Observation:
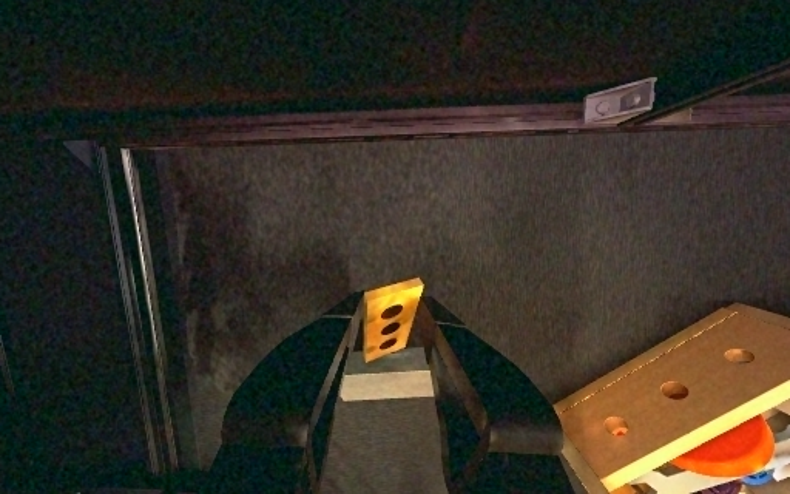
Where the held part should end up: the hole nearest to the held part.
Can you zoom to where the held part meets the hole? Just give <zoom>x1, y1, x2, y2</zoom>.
<zoom>300, 270, 460, 430</zoom>
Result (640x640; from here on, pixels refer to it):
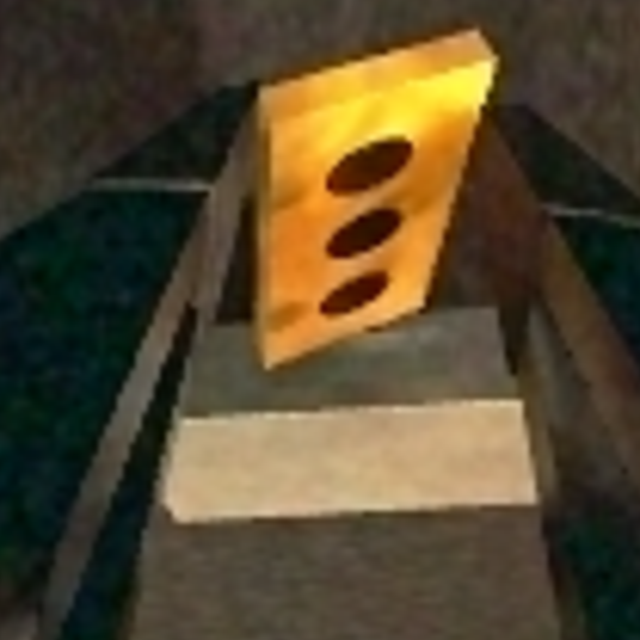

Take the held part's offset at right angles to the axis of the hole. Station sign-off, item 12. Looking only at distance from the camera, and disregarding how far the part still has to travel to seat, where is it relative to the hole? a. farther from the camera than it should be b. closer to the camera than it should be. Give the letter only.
b

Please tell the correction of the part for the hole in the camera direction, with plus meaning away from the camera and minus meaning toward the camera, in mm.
+5 mm

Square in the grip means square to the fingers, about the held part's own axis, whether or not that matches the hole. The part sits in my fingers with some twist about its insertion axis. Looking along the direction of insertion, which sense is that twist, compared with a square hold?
Counterclockwise

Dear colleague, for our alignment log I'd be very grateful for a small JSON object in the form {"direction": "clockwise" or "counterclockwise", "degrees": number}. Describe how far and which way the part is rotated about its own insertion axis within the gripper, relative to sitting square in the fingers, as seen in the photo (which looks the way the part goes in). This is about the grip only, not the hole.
{"direction": "counterclockwise", "degrees": 25.7}

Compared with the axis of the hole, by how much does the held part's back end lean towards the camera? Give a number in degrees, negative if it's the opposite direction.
5.8

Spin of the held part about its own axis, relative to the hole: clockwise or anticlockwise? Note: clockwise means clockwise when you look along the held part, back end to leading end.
Anticlockwise

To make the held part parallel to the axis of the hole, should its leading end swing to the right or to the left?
Right

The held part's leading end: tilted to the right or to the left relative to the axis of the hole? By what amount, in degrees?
9.9° left

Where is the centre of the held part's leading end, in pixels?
(339, 323)

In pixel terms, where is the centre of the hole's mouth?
(359, 356)

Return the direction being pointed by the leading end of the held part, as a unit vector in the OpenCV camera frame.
[-0.10, 0.71, 0.70]

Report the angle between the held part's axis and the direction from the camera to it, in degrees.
24.1

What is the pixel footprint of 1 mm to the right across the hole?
5.3

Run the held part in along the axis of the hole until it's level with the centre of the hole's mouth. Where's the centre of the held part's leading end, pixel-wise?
(354, 385)
